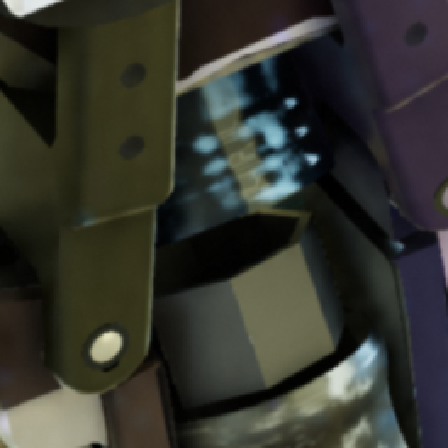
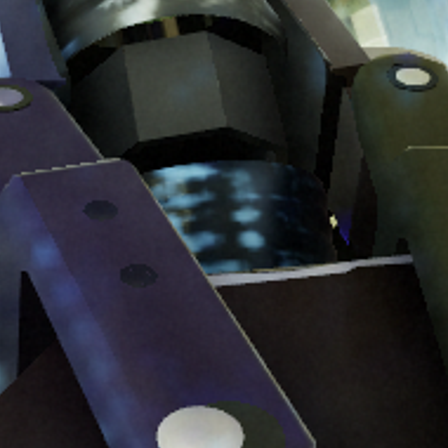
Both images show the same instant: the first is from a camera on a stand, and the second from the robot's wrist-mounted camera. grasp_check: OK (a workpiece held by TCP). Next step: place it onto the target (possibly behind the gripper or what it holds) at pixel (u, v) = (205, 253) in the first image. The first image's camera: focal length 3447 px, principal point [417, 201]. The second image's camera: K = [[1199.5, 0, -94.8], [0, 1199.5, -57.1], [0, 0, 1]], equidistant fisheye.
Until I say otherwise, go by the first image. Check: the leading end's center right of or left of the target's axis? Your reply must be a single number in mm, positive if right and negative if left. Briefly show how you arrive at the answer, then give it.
Leading end at [208, 213], target at [205, 253]
Gap along the axis ≈ 5.3 mm
Pushed straight on, it lands at [223, 254]
Its miss has a component of 15.9 px right
Scale that way ≈ 8.45 px/mm
Offset = 15.9 / 8.45 = 1.9 mm
Answer: 1.9
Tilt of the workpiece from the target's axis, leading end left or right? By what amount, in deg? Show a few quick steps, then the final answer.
Leading end at [208, 213]
10 mm back along its center line: [177, 134]
If it were straight, that would be at [182, 135]
The difference has a component of 3.9 px left
At about 8.55 px/mm, that's 3.9 / 8.55 = 0.5 mm
Its rear end leans asin(0.5 / 10) = 3° that way, so its leading end points right
Answer: right, 3 deg
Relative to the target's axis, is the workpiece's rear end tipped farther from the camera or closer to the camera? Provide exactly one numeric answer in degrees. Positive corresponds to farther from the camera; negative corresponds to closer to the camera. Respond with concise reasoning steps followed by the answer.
If it were straight, the workpiece would be seen about 74° from end-on
It's seen about 84° from end-on
Its rear end leans 84 - 74 = 10° farther from the camera, so its leading end points closer to the camera
Answer: 10
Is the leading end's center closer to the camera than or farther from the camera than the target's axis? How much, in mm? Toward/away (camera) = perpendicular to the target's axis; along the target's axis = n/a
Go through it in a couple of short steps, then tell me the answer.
The first image: leading end at [208, 213], target at [205, 253]
The second image: leading end at [191, 213], target at [187, 188]
Let g be the gap along the axis, d the offset away from the first image's camera, and s the offset to the right in the first image
s ≈ 1.9 mm
In the first image it looks 4.3 mm out along the axis: 0.96 g + 0.28 d = 4.3
In the second image it looks -0.1 mm across the axis (right is positive): -0.54 d - 0.84 s = -0.1
Solving: g = 5.3 mm, d = -2.8 mm
Answer: closer, 2.8 mm
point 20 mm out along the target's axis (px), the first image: [152, 98]
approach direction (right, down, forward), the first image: [0.30, 0.91, 0.29]
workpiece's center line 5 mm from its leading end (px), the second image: [196, 253]
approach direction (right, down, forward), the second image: [-0.02, -0.73, 0.68]
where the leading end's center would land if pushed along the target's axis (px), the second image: [184, 175]
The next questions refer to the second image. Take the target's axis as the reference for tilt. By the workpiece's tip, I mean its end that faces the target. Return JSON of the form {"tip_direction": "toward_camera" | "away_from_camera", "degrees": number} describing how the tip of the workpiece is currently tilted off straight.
{"tip_direction": "toward_camera", "degrees": 10}
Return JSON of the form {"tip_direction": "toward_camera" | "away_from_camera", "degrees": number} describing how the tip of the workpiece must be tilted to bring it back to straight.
{"tip_direction": "away_from_camera", "degrees": 10}
